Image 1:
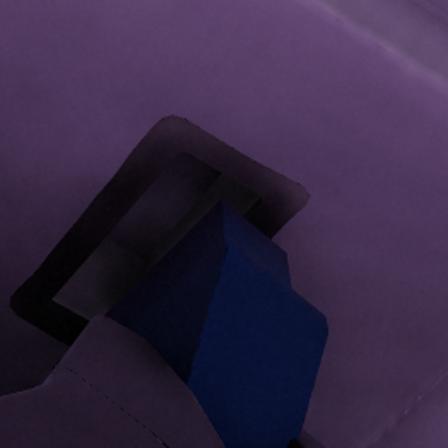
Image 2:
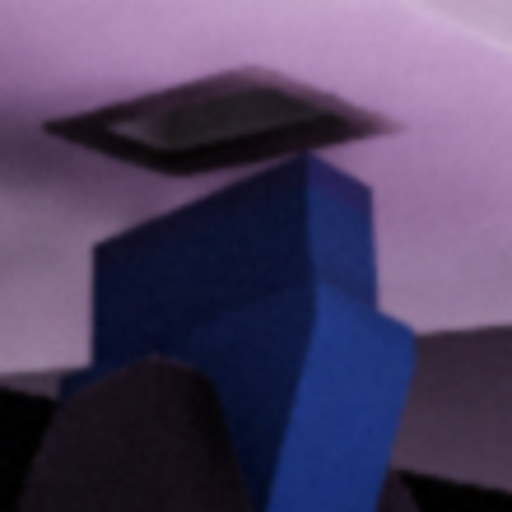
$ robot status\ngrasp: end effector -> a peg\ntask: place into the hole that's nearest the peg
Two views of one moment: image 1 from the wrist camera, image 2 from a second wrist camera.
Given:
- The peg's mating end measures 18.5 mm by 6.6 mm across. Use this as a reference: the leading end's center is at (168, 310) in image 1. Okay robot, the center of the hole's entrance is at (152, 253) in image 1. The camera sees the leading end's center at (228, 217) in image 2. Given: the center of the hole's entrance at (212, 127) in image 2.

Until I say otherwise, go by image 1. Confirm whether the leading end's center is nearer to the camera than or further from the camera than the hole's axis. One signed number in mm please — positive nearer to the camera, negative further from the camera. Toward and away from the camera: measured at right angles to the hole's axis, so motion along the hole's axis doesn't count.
-0.4

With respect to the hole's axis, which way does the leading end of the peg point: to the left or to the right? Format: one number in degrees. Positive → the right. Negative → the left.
-6

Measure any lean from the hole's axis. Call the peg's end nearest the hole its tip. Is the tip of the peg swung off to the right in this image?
No.

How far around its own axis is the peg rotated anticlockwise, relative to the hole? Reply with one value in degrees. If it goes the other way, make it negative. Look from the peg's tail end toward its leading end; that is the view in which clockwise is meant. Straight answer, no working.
-8

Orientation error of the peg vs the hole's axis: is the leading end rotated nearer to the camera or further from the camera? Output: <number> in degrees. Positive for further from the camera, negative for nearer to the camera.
14

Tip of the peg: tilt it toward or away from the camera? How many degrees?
Toward, 14°

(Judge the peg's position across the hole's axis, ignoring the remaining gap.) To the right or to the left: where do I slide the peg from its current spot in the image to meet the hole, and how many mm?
To the left, 2.0 mm
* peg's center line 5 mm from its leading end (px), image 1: (170, 344)
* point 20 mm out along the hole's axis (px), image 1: (114, 442)
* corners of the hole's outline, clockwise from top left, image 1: (181, 147), (267, 198), (125, 350), (43, 305)
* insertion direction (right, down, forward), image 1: [0.06, -0.62, 0.78]
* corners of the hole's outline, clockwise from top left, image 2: (79, 132), (265, 84), (357, 122), (167, 165)
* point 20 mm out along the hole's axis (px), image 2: (165, 431)
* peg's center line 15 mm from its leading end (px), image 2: (233, 436)
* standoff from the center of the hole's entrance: 5.5 mm
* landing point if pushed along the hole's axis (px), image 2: (240, 135)
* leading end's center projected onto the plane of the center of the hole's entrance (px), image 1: (177, 261)

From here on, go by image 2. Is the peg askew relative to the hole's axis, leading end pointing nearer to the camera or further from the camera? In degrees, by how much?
further, 13°
